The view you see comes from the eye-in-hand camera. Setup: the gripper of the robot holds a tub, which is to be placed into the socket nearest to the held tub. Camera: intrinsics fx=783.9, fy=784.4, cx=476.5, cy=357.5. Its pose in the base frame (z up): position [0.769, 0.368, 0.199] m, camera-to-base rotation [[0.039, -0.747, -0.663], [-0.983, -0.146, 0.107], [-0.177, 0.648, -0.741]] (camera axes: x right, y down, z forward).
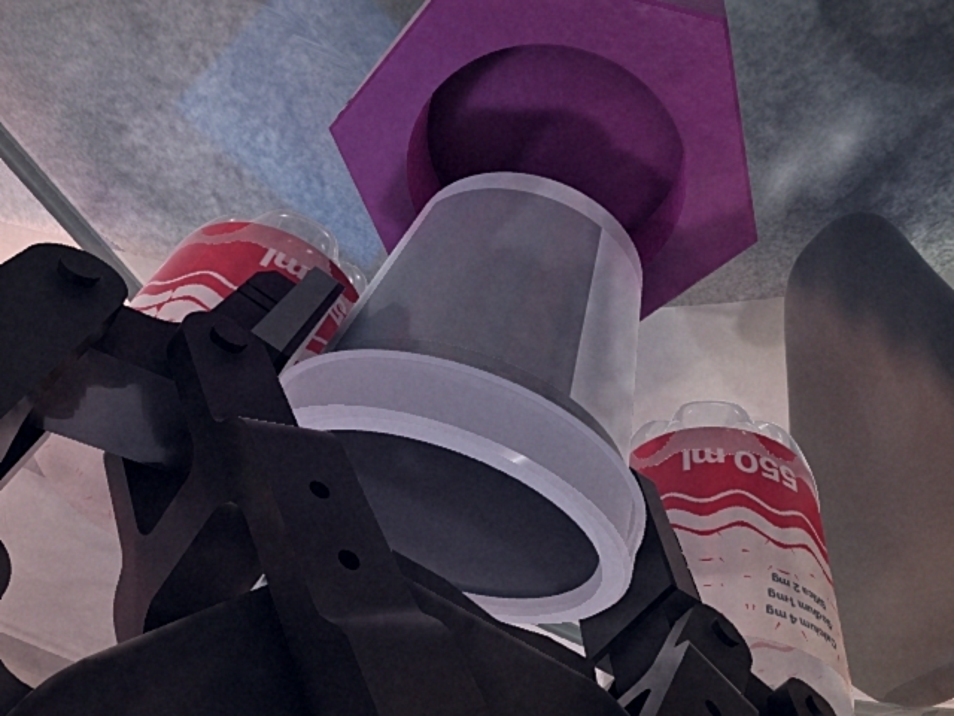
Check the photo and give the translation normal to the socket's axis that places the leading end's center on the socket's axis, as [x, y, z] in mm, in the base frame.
[14.8, -1.1, 0.0]

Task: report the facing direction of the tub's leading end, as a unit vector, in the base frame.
[0.17, -0.10, -0.98]

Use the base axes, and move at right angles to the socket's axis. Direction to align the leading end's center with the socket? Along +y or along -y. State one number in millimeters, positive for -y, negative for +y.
1

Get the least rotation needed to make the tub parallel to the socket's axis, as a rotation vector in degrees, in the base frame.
[6, 10, 0]

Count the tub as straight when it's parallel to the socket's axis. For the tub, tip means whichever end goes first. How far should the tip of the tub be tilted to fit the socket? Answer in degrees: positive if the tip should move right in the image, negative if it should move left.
-5°

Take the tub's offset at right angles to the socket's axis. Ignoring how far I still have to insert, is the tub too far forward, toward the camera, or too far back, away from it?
It's too far back.

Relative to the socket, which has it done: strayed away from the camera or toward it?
away

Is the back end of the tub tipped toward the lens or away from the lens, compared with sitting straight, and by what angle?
Away from the lens, 11°

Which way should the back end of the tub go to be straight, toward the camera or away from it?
Toward the camera, by 11°.

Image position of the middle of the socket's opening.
(542, 186)

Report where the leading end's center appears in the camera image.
(526, 263)

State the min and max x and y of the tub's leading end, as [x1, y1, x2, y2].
[419, 169, 640, 339]

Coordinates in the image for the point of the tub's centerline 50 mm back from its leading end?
(460, 445)

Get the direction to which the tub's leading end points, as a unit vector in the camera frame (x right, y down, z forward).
[0.28, -0.75, 0.60]

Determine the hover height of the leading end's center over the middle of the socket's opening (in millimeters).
9 mm

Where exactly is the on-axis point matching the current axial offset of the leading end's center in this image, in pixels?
(537, 205)

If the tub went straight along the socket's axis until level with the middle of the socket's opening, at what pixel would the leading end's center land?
(531, 242)
